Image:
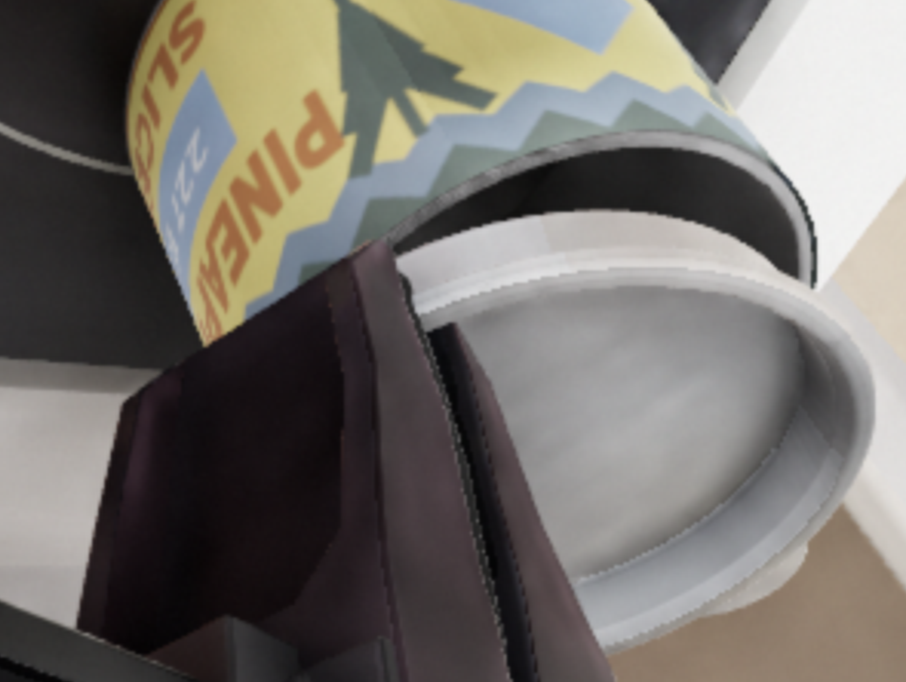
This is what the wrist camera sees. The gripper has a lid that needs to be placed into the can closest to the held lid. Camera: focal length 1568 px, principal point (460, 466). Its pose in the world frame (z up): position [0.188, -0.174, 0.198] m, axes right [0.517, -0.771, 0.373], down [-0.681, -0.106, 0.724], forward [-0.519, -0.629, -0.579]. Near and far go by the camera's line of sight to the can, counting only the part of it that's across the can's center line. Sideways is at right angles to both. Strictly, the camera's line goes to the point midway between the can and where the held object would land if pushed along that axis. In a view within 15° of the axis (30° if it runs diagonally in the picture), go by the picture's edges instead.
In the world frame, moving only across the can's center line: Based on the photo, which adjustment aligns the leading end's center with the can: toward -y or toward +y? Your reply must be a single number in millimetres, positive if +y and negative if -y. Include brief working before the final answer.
Move to the right ≈ 4.7 mm, along [0.82, -0.58, 0.00]
Move away from the viewer ≈ 7.1 mm, along [-0.58, -0.82, 0.00]
y: 4.7 × -0.58 + 7.1 × -0.82 = -8.5 mm
=> -8.5
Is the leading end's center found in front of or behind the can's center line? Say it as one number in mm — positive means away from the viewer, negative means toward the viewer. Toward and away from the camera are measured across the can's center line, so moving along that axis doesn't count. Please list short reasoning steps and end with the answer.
Leading end at (521, 428), can at (548, 380)
Gap along the axis ≈ 8.8 mm
Pushed straight in, it lands at (486, 366)
Its miss has a component of 42.4 px toward the viewer
Scale that way ≈ 5.94 px/mm
Offset = 42.4 / 5.94 = 7.1 mm
=> -7.1
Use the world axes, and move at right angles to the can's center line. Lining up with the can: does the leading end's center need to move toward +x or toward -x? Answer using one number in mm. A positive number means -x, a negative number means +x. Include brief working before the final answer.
Move to the right ≈ 4.7 mm, along [0.82, -0.58, 0.00]
Move away from the viewer ≈ 7.1 mm, along [-0.58, -0.82, 0.00]
x: 4.7 × 0.82 + 7.1 × -0.58 = -0.3 mm
=> +0.3
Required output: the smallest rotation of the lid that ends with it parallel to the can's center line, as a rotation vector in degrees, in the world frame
[7, 7, 0]
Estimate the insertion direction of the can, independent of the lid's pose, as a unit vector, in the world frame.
[0.00, 0.00, -1.00]
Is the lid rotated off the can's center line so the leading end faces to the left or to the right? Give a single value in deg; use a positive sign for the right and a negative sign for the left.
+10
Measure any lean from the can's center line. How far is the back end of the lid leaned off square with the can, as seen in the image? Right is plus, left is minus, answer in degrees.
-10°
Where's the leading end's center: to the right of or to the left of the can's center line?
Left
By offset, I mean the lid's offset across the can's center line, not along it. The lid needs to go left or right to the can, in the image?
Right
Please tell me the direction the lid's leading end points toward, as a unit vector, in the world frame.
[0.13, -0.12, -0.98]
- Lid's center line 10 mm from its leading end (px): (546, 511)
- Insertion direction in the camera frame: [-0.37, -0.72, 0.58]
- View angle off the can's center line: 53°
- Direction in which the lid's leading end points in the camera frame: [-0.21, -0.79, 0.58]
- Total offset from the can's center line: 8.6 mm
